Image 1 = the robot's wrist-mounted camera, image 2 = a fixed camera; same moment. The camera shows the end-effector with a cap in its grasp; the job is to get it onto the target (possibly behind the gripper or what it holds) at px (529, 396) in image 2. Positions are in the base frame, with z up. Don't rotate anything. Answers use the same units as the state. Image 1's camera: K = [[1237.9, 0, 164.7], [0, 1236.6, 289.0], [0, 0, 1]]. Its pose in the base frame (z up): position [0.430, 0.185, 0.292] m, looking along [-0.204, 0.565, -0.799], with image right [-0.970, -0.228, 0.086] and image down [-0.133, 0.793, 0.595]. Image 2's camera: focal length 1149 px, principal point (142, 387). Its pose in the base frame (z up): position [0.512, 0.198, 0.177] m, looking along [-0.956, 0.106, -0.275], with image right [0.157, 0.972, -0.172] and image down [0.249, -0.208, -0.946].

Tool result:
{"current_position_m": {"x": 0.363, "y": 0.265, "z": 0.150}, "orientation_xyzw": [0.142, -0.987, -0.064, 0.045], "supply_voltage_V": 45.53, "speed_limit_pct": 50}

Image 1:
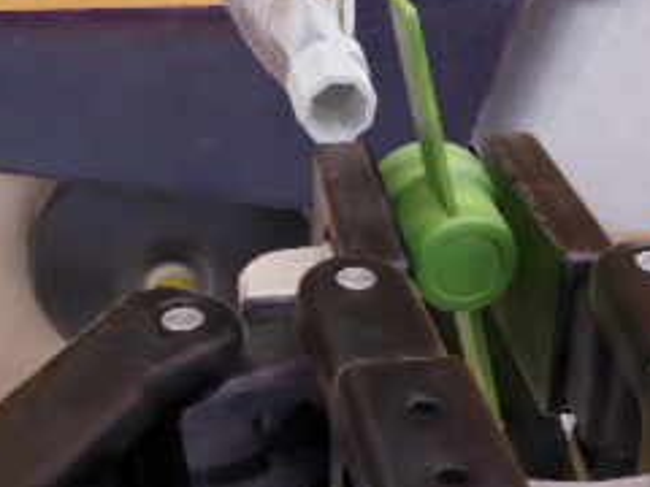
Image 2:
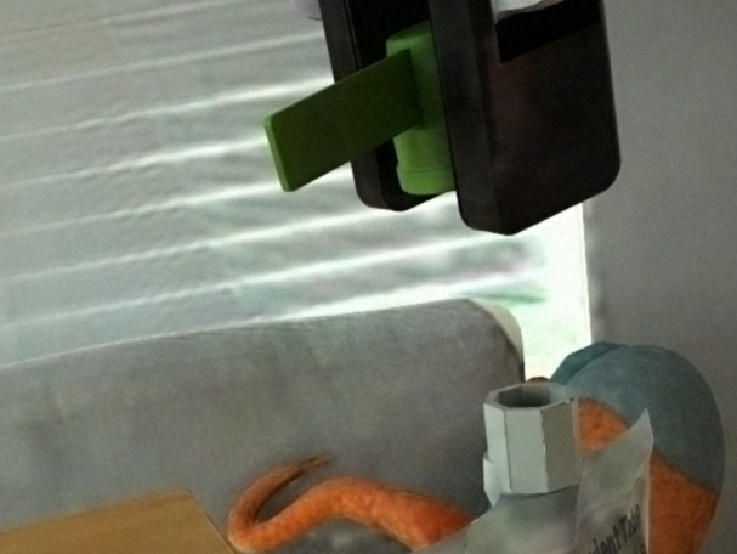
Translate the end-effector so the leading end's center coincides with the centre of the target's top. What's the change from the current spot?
{"x": 0.004, "y": 0.004, "z": -0.032}
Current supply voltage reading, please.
45.53 V
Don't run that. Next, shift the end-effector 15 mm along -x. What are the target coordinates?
{"x": 0.348, "y": 0.265, "z": 0.150}
